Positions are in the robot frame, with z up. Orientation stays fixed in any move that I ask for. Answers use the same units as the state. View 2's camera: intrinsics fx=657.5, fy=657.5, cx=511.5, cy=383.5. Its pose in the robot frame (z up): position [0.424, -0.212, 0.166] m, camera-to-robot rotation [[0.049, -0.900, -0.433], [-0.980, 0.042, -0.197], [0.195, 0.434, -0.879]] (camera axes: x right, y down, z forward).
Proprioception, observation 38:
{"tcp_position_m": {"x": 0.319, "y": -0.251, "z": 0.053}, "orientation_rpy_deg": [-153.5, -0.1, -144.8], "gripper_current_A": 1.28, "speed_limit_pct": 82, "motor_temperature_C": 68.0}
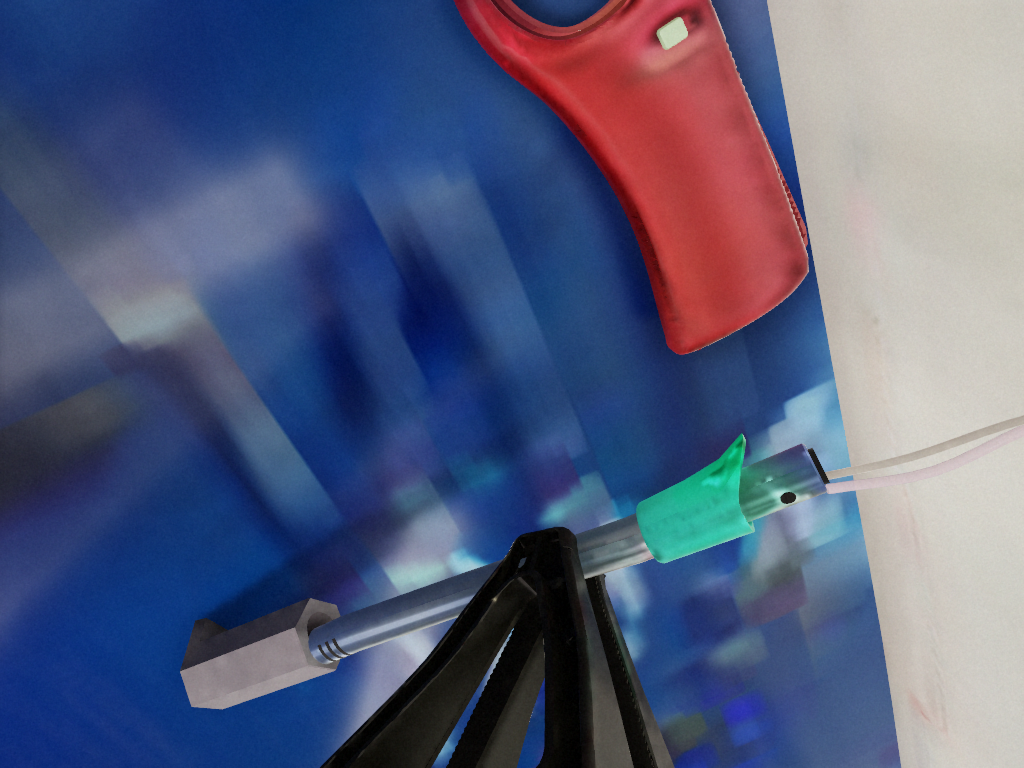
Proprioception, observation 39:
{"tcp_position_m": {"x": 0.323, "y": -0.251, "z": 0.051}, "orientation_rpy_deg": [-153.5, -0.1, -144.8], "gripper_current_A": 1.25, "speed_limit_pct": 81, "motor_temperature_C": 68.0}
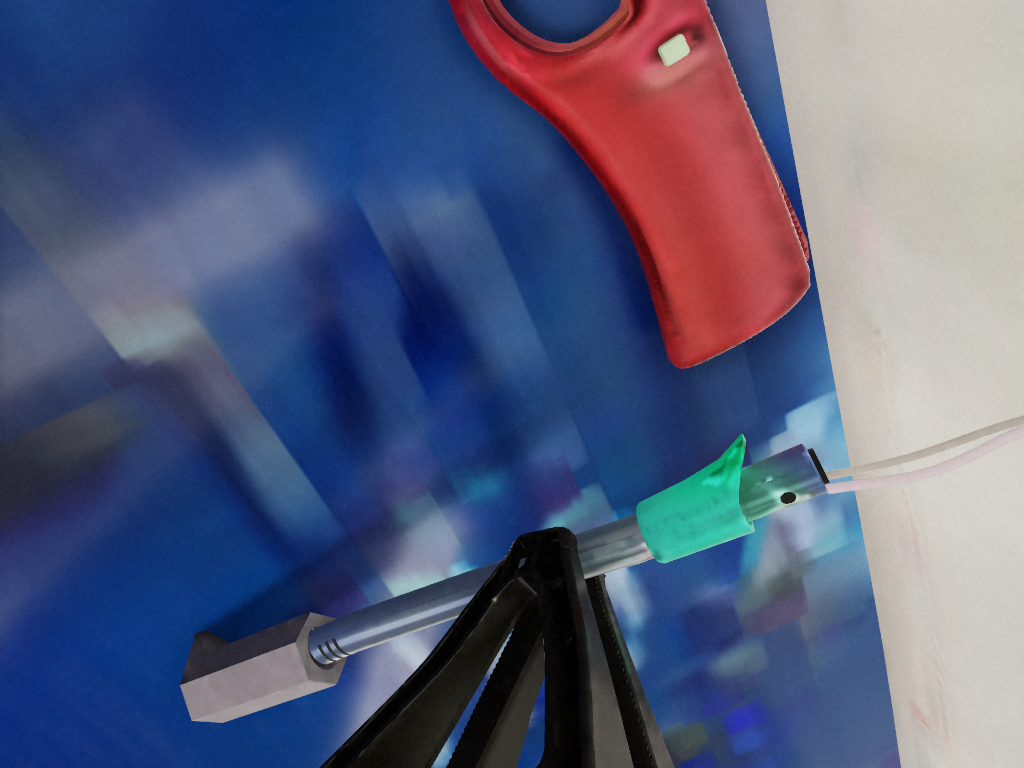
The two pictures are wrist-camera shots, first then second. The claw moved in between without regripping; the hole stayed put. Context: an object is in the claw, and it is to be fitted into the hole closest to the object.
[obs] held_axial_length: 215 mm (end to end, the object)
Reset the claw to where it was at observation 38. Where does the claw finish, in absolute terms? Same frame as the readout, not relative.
{"x": 0.319, "y": -0.251, "z": 0.053}

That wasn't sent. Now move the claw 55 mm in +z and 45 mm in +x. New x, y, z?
{"x": 0.368, "y": -0.251, "z": 0.106}
